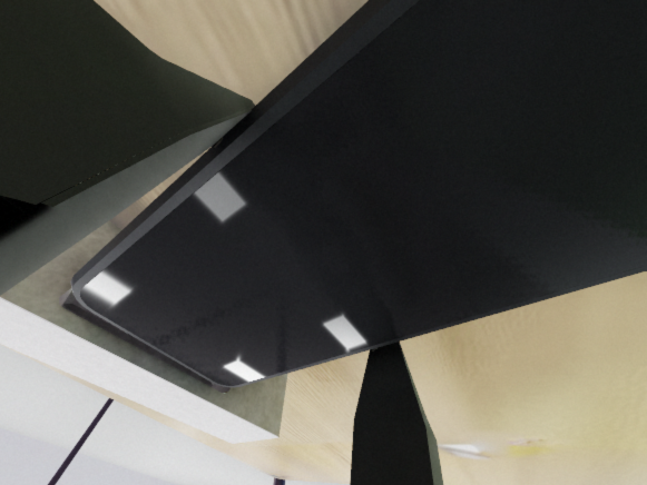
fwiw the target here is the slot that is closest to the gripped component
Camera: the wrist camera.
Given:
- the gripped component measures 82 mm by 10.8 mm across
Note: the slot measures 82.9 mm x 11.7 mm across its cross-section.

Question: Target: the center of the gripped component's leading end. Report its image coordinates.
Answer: (163, 342)
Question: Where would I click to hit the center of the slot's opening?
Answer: (162, 345)
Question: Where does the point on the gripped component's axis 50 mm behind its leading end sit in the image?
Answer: (247, 301)
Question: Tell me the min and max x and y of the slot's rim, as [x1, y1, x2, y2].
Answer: [52, 281, 235, 395]
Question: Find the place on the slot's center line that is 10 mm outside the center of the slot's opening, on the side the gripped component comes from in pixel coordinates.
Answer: (172, 338)
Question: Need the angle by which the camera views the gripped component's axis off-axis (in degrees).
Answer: 33°
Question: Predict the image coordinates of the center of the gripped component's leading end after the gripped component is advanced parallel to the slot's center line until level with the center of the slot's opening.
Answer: (158, 346)
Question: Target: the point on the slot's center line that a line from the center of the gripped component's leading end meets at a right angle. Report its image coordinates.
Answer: (167, 341)
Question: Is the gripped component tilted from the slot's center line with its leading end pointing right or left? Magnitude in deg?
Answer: Left, 7°
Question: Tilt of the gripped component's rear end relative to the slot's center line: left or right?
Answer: Right
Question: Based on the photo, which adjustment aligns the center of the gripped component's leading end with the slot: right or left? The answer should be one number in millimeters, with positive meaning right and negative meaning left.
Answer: 1.6
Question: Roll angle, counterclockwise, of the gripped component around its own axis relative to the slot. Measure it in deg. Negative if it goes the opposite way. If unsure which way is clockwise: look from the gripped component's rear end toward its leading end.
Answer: 2
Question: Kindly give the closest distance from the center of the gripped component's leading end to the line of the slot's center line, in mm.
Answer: 1.9 mm
